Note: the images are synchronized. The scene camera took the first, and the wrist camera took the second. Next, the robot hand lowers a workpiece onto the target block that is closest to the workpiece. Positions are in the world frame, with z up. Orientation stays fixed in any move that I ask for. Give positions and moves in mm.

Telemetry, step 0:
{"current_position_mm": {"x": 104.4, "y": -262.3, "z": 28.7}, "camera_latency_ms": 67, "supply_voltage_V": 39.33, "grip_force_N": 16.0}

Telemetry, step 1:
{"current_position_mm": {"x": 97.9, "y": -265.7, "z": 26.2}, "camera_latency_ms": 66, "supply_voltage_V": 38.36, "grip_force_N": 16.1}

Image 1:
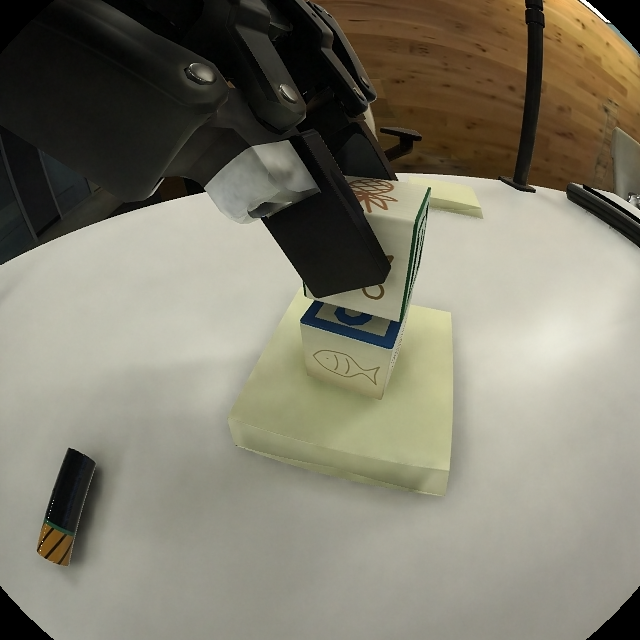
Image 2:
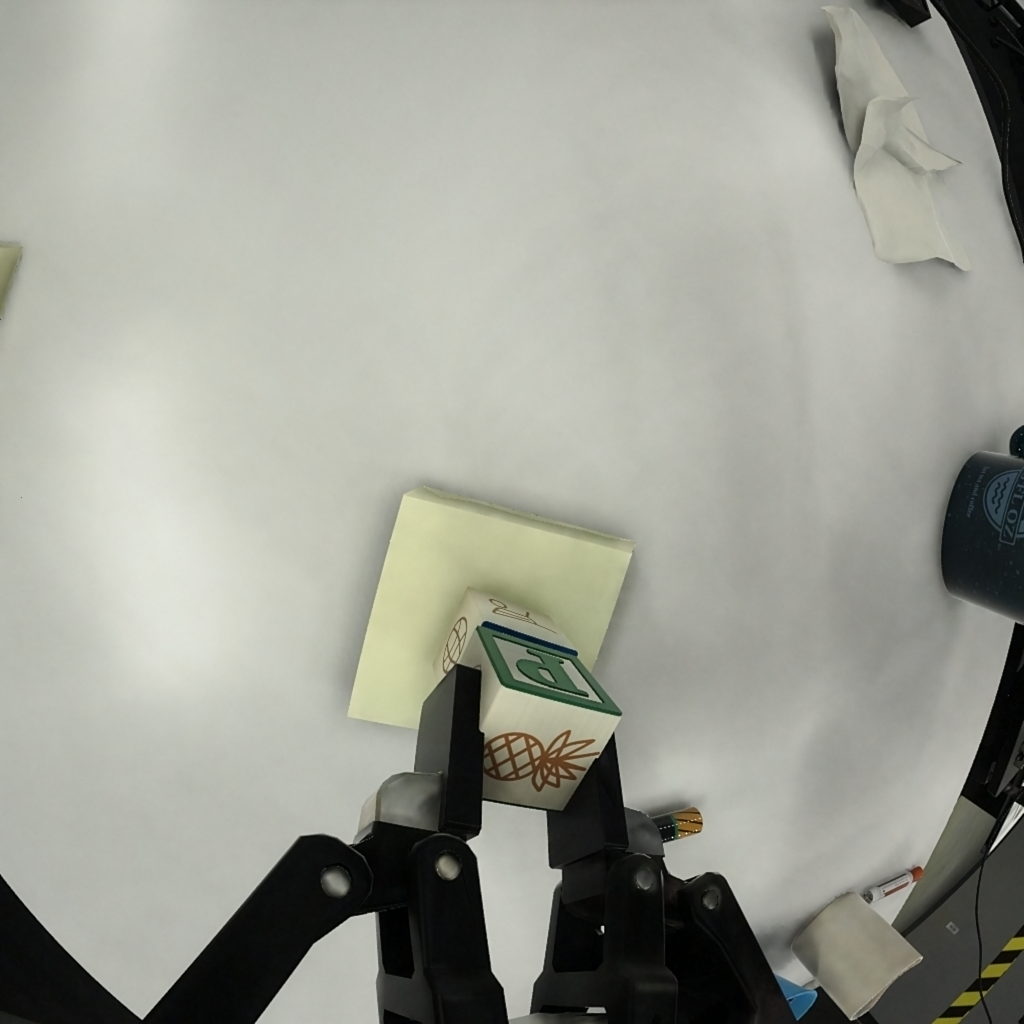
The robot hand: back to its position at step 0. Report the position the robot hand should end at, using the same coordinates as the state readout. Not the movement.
{"x": 104.4, "y": -262.3, "z": 28.7}
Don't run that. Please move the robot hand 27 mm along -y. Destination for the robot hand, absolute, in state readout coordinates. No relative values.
{"x": 97.9, "y": -292.7, "z": 26.2}
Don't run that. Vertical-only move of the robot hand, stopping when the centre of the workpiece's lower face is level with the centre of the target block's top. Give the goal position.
{"x": 97.9, "y": -265.7, "z": 19.8}
